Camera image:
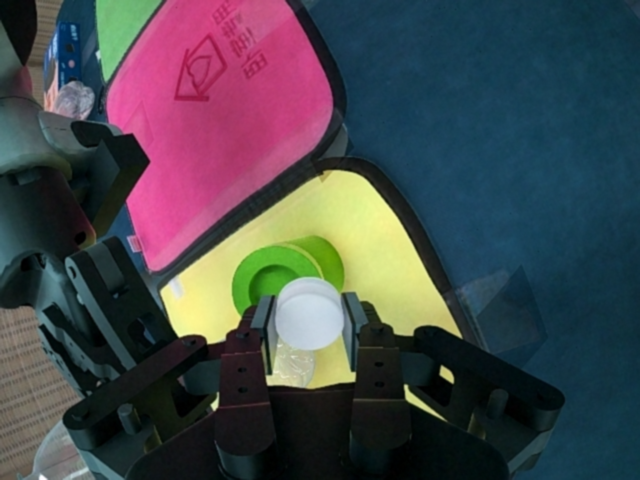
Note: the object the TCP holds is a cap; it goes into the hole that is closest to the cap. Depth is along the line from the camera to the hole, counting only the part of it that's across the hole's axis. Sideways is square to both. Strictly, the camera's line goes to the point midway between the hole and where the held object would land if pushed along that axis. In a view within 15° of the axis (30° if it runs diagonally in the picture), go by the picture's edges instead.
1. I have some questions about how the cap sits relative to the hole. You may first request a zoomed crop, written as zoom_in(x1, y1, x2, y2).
zoom_in(220, 190, 450, 420)
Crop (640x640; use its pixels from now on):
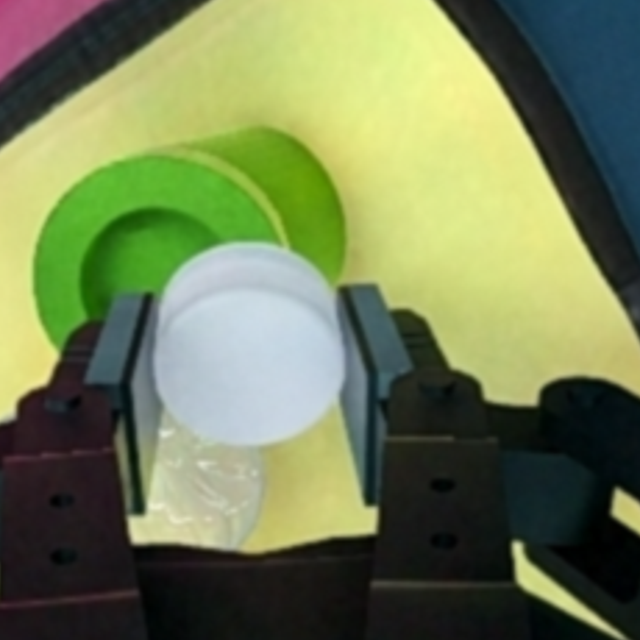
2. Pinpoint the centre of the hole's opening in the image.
x=157, y=286
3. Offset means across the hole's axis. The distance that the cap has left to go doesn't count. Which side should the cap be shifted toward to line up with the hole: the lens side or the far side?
the far side
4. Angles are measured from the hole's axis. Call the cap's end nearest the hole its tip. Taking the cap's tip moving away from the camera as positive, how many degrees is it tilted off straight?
-12°
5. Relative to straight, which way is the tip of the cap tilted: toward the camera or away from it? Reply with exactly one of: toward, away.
toward
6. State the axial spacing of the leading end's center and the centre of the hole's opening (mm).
25.3 mm
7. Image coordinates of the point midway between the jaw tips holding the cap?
x=248, y=355
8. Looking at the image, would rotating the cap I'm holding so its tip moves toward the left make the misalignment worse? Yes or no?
Yes
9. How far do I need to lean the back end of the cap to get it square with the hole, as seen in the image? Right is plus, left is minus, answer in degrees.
-10°
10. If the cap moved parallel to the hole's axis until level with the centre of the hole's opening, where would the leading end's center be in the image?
x=255, y=286
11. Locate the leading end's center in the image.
x=247, y=321
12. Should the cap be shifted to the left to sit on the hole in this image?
Yes
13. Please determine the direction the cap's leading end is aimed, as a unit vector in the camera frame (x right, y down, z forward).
[-0.05, -0.34, 0.94]
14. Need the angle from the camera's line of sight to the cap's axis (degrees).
31°
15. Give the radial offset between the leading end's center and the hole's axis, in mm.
20.3 mm
